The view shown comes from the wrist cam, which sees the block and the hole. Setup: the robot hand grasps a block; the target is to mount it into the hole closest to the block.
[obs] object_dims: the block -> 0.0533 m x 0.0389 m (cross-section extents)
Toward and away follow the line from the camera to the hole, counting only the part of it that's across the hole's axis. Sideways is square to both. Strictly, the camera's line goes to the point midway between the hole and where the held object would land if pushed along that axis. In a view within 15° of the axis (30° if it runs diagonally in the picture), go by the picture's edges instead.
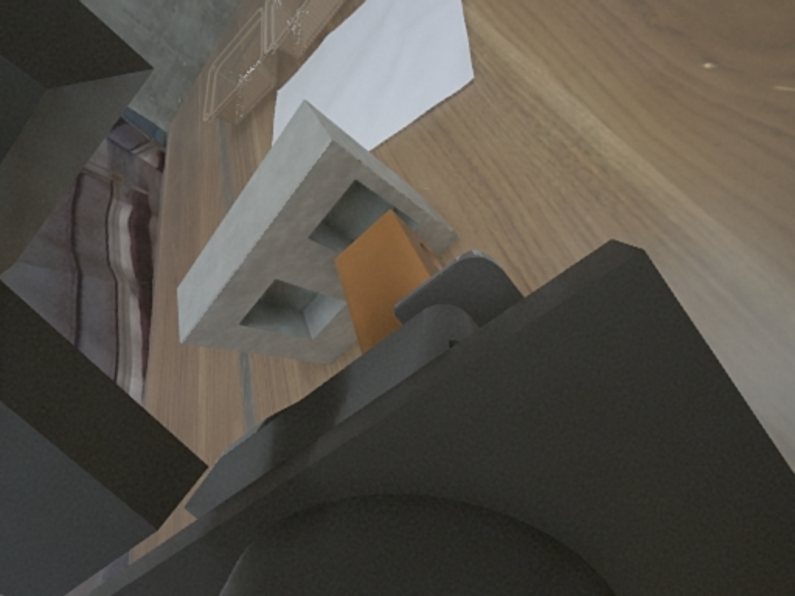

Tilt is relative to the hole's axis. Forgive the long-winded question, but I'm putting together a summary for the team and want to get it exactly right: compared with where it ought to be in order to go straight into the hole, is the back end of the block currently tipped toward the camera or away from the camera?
Toward
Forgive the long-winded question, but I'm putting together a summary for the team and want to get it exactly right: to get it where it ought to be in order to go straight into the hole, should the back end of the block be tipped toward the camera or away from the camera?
Away
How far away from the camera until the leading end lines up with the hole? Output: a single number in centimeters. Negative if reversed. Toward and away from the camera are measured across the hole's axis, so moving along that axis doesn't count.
-0.97
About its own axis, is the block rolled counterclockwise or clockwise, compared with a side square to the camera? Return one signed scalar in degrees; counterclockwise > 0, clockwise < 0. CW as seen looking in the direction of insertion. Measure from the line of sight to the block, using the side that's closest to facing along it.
18
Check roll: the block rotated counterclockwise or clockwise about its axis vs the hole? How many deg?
7 degrees clockwise
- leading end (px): (393, 261)
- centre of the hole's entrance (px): (367, 231)
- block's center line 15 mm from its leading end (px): (401, 278)
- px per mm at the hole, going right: 1.8
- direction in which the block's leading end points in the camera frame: [-0.30, -0.66, 0.69]
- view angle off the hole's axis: 43 degrees
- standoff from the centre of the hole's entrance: 2.04 cm
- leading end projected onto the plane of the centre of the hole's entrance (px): (379, 238)
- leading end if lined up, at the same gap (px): (381, 254)
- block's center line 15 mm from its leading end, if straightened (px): (405, 279)
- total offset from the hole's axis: 1.02 cm
